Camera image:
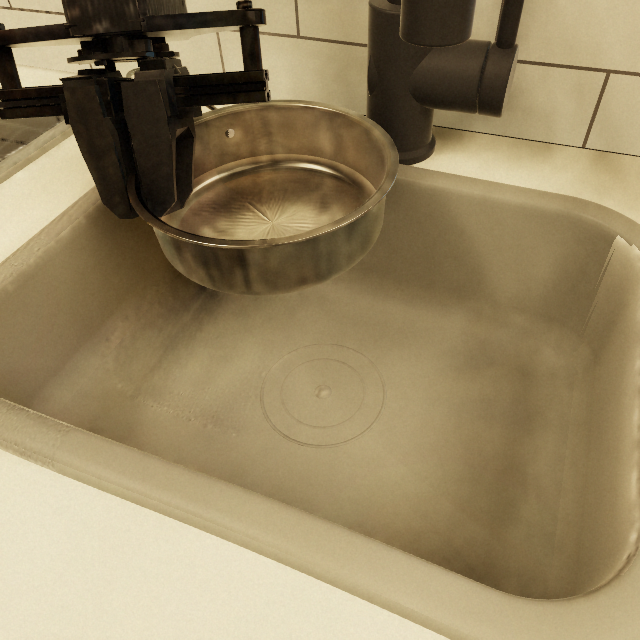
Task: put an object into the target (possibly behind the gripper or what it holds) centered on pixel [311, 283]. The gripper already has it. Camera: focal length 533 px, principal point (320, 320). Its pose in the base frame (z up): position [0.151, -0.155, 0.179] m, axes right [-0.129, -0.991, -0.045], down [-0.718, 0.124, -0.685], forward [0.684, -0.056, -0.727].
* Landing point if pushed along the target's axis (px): (273, 227)
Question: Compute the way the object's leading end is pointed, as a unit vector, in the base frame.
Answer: [0.01, -0.01, -1.00]
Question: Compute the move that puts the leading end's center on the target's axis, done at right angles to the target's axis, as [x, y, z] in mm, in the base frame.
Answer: [-35.8, -11.3, 0.0]
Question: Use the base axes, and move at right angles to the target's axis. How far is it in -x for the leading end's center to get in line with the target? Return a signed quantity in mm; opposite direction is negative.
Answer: 35.8
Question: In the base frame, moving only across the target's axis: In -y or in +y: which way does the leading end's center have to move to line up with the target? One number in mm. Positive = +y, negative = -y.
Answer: -11.3
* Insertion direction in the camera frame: [0.04, 0.68, 0.73]
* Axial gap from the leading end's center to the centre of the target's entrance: 1.3 mm
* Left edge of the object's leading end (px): (167, 236)
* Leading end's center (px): (272, 224)
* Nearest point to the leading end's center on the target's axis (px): (310, 280)
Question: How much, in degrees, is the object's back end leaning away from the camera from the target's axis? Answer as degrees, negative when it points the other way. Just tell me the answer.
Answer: 0
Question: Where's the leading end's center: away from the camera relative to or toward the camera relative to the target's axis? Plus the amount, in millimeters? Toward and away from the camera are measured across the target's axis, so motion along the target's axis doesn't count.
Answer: Away, 35.6 mm
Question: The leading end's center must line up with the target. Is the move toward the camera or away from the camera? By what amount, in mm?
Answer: Toward, 35.6 mm
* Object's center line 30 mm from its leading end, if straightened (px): (263, 157)
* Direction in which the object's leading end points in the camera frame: [0.06, 0.68, 0.73]
